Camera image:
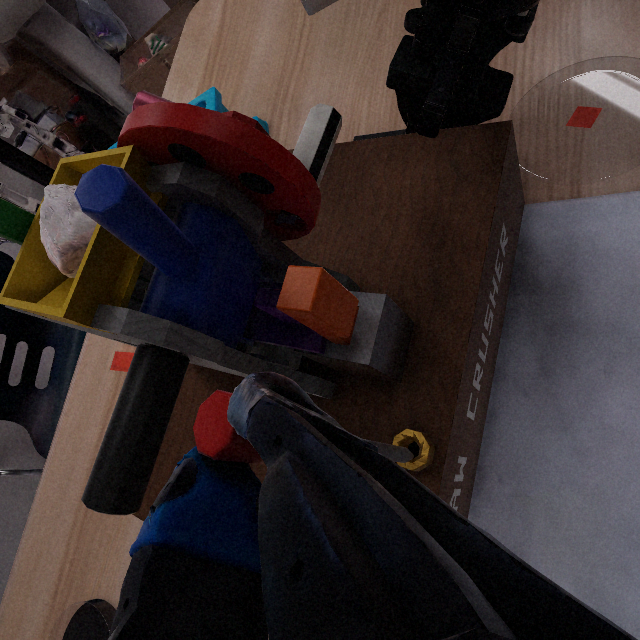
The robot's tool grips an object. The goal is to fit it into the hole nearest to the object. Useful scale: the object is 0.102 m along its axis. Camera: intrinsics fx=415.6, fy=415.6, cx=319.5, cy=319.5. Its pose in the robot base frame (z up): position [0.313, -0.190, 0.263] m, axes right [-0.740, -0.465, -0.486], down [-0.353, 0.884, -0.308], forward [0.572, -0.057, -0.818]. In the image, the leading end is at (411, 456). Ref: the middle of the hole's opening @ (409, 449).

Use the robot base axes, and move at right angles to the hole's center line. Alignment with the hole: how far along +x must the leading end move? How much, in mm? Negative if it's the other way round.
2.7
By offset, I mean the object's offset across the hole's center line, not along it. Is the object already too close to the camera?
Yes
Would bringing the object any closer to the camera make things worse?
Yes
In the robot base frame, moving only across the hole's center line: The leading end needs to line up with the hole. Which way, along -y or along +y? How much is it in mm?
1.7 mm -y
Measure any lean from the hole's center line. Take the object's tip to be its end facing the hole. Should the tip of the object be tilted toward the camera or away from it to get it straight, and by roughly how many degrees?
Away from the camera, 9°
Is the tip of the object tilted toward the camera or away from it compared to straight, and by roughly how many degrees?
Toward the camera, 9°
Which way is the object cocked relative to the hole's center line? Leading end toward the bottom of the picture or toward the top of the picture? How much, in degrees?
1 degree down
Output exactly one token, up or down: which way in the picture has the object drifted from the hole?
down
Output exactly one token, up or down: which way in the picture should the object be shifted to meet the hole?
up
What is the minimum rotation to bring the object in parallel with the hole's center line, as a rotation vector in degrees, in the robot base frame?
[3, -8, 0]
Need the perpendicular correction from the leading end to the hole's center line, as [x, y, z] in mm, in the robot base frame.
[2.7, -1.7, 0.0]
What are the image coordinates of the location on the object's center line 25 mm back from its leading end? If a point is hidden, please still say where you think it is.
(380, 451)
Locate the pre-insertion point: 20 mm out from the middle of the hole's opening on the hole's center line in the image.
(393, 446)
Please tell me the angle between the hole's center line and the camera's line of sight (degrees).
18
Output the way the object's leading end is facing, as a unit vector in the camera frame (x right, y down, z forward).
[0.61, 0.31, 0.73]
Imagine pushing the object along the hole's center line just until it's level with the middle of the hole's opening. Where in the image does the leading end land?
(413, 456)
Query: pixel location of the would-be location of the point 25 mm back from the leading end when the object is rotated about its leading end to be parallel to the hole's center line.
(390, 453)
